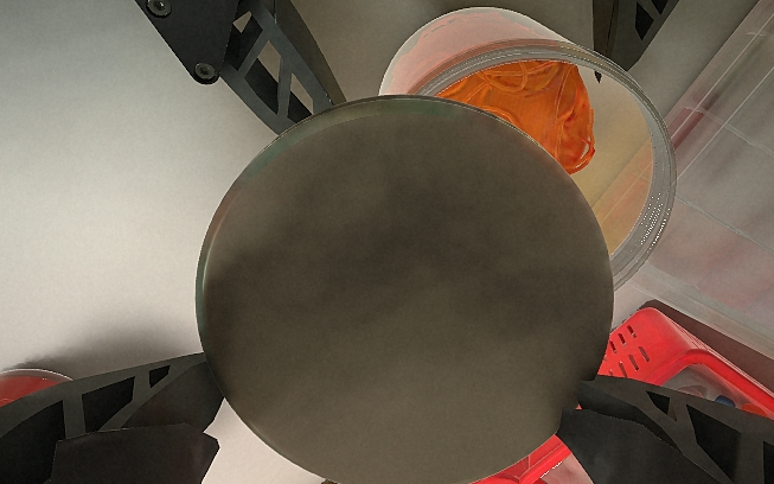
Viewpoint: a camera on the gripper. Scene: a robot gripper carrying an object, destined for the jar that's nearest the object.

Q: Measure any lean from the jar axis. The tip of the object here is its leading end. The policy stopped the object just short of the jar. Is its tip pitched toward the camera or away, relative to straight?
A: Its tip is pitched away from the camera.
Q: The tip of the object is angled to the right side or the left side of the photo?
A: It is angled to the left side.
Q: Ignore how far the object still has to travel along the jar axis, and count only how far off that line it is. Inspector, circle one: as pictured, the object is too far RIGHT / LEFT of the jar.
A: Left
